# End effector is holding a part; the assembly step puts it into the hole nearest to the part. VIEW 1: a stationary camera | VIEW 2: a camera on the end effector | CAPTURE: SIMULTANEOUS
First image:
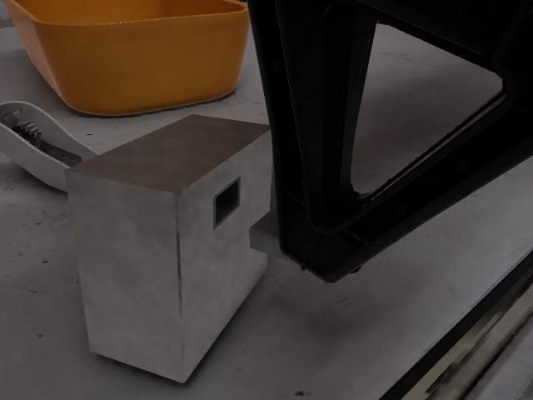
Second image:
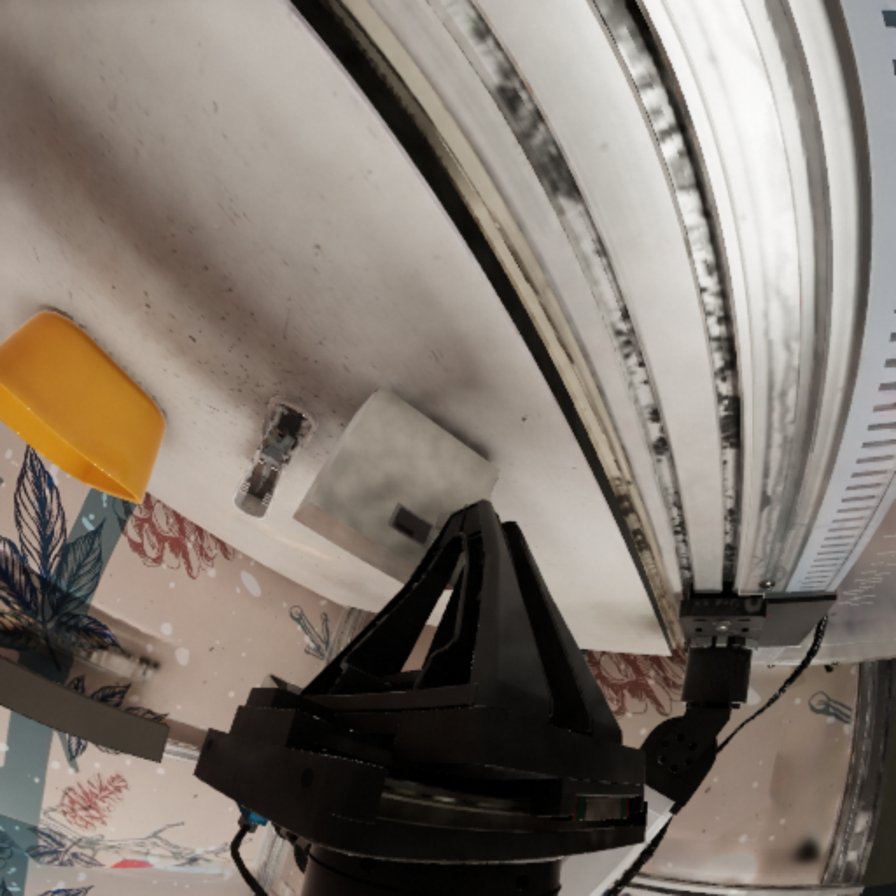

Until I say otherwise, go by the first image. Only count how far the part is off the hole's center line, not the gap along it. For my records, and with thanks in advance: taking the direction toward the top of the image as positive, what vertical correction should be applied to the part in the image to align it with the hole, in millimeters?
+4.9 mm
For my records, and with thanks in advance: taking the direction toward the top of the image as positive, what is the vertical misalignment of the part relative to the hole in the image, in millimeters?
-4.9 mm
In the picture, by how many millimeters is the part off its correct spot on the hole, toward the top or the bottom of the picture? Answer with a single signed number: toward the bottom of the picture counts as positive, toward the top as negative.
+4.9 mm
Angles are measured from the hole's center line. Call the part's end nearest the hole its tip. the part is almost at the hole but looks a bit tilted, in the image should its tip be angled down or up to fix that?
its tip should be angled down.
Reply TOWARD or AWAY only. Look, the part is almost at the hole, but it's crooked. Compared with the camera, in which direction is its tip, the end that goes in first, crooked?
AWAY
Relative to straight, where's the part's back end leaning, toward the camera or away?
It's leaning toward the camera.
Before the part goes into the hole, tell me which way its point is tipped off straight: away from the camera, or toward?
Away
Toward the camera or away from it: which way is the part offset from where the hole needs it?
Toward
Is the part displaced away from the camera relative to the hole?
No
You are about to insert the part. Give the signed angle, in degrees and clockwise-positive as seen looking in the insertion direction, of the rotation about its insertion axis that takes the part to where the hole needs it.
+6°
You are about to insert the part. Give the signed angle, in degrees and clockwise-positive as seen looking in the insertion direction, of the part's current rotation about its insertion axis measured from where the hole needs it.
-6°
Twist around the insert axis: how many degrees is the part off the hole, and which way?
6°, counterclockwise
